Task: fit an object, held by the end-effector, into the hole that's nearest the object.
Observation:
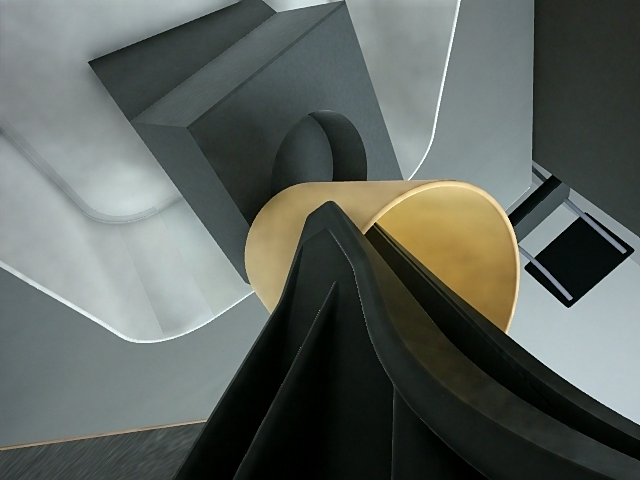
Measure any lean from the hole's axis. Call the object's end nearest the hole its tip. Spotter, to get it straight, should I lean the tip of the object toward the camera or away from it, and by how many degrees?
Toward the camera, 15°

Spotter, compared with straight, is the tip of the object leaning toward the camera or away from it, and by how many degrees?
Away from the camera, 15°

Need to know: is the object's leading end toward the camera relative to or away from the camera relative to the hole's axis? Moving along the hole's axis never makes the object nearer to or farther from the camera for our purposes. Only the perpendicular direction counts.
Toward

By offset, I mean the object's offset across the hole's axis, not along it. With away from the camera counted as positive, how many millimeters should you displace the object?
15 mm
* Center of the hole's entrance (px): [323, 181]
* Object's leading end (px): [306, 248]
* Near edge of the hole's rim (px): [273, 164]
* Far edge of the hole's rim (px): [364, 194]
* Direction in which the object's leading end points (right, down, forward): [-0.51, -0.22, 0.83]
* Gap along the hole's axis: 13 mm
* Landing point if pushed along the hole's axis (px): [285, 242]
